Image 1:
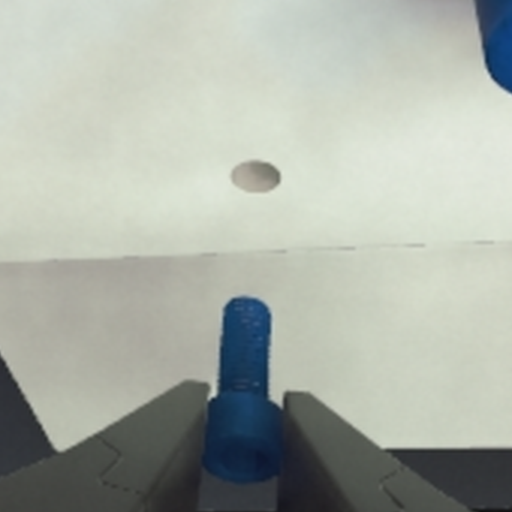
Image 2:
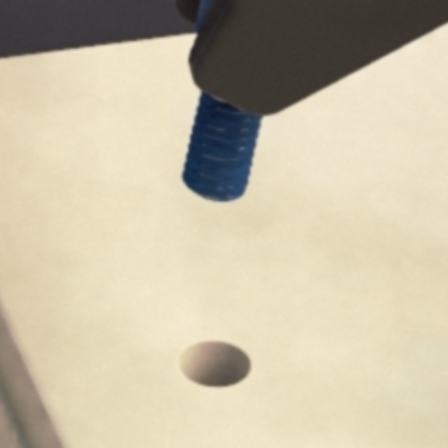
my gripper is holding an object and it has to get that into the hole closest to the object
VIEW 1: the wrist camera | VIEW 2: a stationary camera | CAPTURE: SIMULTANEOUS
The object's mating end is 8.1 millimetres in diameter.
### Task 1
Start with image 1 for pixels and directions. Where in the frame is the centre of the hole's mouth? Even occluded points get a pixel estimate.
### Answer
(255, 178)

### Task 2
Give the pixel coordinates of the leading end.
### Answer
(247, 311)

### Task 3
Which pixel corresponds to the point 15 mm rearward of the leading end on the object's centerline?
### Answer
(244, 387)

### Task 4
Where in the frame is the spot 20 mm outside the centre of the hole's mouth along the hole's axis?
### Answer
(250, 268)

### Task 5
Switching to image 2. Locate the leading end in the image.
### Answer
(213, 184)

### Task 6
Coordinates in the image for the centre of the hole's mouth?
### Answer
(214, 362)

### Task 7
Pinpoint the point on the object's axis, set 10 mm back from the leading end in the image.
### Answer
(230, 114)

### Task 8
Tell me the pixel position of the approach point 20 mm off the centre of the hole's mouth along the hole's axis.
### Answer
(224, 235)

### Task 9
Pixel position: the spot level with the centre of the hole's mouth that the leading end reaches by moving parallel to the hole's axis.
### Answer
(200, 363)

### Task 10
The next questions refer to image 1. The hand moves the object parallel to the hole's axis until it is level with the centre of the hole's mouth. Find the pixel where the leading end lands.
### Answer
(254, 184)

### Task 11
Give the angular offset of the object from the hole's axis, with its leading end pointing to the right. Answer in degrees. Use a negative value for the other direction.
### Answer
-1

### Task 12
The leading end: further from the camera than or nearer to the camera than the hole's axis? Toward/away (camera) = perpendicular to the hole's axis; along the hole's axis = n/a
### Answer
further

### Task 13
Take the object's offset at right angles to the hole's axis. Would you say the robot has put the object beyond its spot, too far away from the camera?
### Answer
Yes

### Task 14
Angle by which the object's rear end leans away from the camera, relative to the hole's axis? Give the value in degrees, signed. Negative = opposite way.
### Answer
-8
